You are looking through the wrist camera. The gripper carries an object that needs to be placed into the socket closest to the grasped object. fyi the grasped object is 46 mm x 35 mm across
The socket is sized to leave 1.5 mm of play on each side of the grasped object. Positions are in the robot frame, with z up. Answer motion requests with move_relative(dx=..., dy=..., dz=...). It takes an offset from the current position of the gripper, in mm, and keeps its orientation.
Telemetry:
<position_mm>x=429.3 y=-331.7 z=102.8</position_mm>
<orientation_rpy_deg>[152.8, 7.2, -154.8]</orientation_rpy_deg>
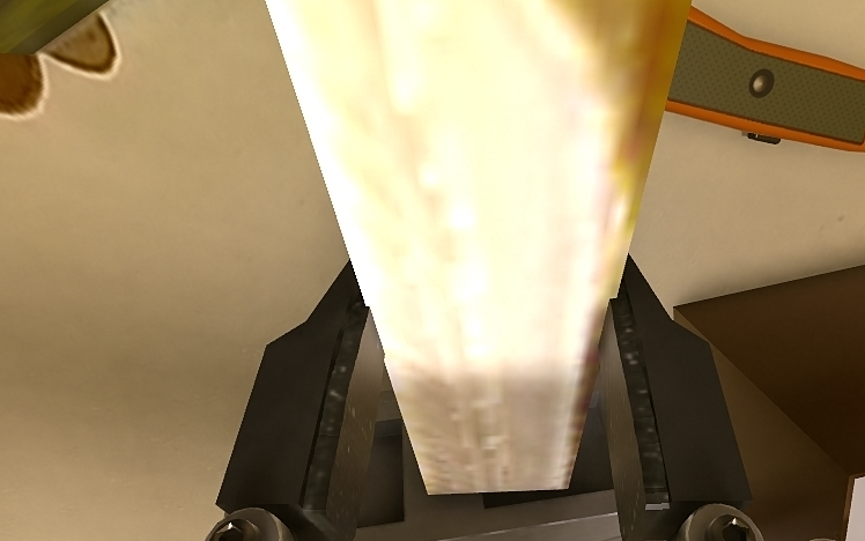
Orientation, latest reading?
[152.8, 7.2, -154.8]

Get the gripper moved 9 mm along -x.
move_relative(dx=-9.0, dy=0.0, dz=0.0)
